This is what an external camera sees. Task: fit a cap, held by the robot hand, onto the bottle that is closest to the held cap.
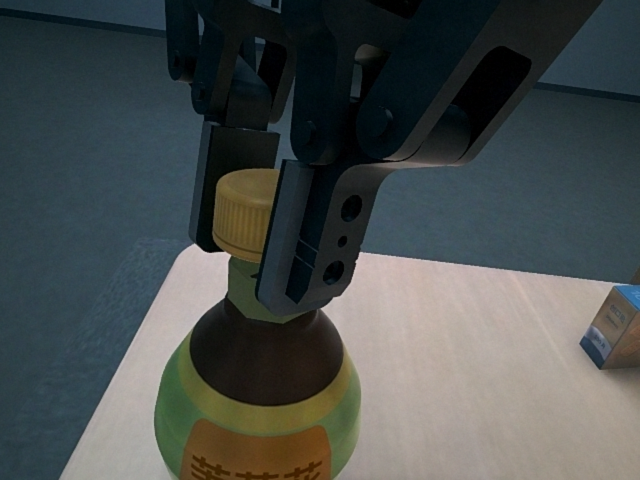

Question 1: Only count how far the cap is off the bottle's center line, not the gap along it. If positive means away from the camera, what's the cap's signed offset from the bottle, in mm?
+1.8 mm

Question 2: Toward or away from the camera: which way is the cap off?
Away from the camera

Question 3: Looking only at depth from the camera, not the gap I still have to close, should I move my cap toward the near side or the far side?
Toward the near side.

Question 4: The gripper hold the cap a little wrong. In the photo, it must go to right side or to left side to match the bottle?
Right side

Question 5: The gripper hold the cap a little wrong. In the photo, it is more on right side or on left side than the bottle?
Left side

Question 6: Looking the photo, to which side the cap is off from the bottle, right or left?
Left

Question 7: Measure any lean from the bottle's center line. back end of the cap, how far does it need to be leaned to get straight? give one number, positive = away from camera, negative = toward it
-7°

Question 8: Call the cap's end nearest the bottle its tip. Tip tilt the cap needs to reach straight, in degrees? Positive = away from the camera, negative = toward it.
+7°

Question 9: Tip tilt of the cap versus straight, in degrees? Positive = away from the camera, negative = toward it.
-7°
